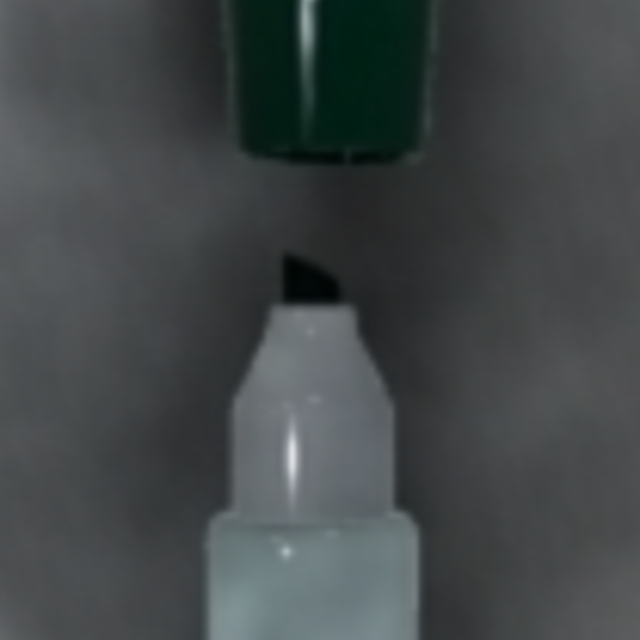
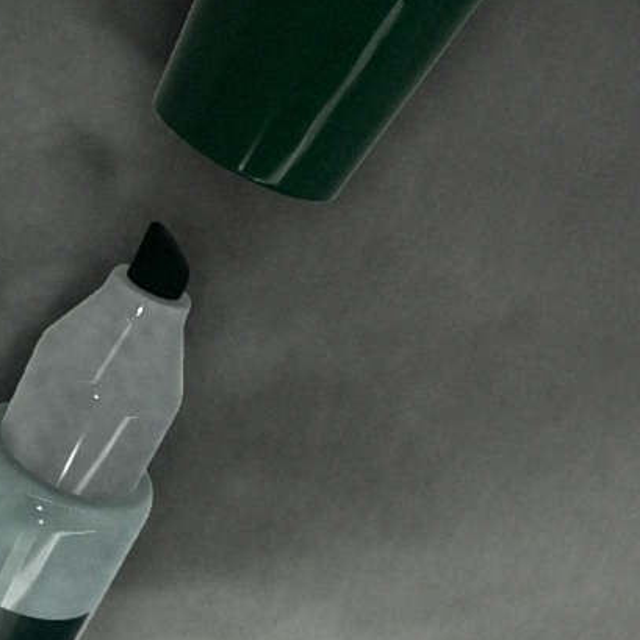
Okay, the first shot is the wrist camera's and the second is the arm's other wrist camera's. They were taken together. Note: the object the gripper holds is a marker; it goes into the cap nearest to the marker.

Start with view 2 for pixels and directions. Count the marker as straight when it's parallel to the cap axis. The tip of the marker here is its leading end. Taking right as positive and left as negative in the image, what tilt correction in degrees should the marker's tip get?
2°
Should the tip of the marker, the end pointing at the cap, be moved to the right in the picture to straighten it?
Yes
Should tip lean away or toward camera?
toward
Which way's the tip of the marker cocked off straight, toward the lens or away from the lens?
Away
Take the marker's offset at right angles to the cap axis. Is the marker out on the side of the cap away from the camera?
No
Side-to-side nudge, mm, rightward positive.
2 mm
